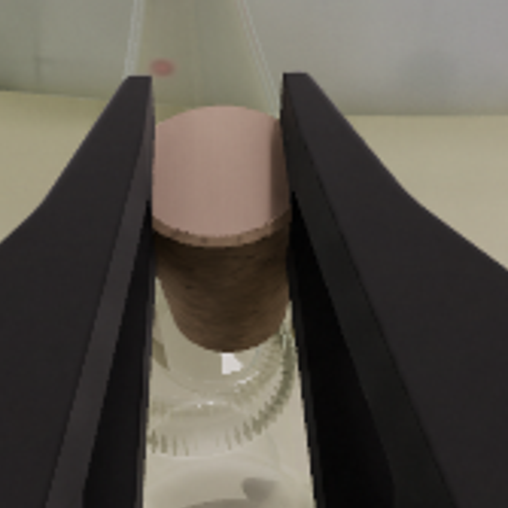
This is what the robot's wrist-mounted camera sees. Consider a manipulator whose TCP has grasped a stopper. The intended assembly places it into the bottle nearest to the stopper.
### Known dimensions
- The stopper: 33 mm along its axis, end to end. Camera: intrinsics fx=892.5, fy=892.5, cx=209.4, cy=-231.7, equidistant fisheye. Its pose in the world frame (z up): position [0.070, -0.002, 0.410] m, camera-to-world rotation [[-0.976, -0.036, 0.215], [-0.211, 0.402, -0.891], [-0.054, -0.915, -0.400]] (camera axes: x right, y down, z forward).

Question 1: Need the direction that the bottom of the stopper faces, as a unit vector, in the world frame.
[0.00, -0.01, -1.00]

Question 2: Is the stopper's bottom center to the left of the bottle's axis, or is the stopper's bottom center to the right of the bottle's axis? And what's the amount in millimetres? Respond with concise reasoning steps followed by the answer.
Bottom at (229, 307), bottle at (187, 332)
Gap along the axis ≈ 2.6 mm
Pushed straight in, it lands at (230, 316)
Its miss has a component of 44.7 px to the right
Scale that way ≈ 6.85 px/mm
Offset = 44.7 / 6.85 = 6.5 mm
=> right, 6.5 mm

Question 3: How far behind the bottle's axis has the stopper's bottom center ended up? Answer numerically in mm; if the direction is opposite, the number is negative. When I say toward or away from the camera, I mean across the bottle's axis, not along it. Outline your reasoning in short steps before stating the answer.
Bottom at (229, 307), bottle at (187, 332)
Gap along the axis ≈ 2.6 mm
Pushed straight in, it lands at (230, 316)
Its miss has a component of 11.5 px away from the viewer
Scale that way ≈ 5.51 px/mm
Offset = 11.5 / 5.51 = 2.1 mm
=> 2.1

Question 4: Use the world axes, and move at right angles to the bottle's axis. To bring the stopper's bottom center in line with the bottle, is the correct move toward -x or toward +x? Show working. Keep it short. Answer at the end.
Move to the right ≈ -6.5 mm, along [-0.95, -0.30, 0.00]
Move away from the viewer ≈ -2.1 mm, along [0.30, -0.95, 0.00]
x: -6.5 × -0.95 + -2.1 × 0.3 = 5.5 mm
=> +x

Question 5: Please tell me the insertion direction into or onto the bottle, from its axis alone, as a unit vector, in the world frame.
[0.00, 0.00, -1.00]
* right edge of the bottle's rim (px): (263, 323)
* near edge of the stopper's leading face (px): (236, 355)
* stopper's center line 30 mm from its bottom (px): (220, 184)
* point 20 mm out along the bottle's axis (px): (176, 258)
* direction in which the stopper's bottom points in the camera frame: [0.05, 0.91, 0.41]
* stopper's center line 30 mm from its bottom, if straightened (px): (219, 182)
